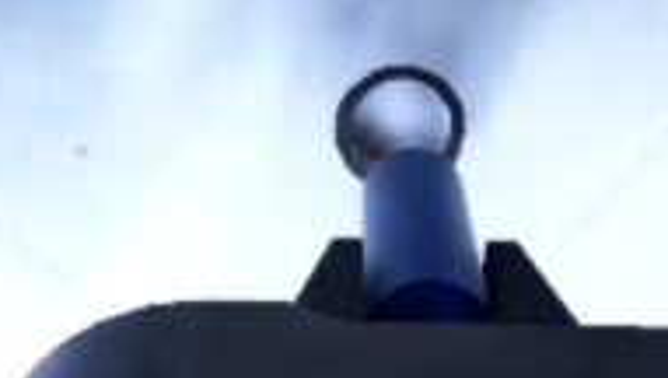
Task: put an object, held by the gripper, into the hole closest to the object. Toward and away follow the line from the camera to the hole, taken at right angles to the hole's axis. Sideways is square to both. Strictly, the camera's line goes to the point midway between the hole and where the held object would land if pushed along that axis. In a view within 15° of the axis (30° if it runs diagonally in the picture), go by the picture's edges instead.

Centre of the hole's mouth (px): (401, 129)
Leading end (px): (413, 195)
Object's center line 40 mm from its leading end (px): (423, 308)
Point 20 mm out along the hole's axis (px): (419, 165)
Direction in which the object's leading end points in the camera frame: [0.00, -0.25, 0.97]
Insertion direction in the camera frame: [-0.11, -0.22, 0.97]
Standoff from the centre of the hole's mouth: 16.4 mm
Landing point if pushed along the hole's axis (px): (398, 163)
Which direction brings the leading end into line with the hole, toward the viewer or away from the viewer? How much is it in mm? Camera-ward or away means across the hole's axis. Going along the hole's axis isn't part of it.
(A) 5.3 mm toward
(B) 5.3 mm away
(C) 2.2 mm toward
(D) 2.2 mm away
A
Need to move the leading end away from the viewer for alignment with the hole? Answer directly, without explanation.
No
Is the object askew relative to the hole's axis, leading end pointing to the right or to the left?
Right
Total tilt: 7°
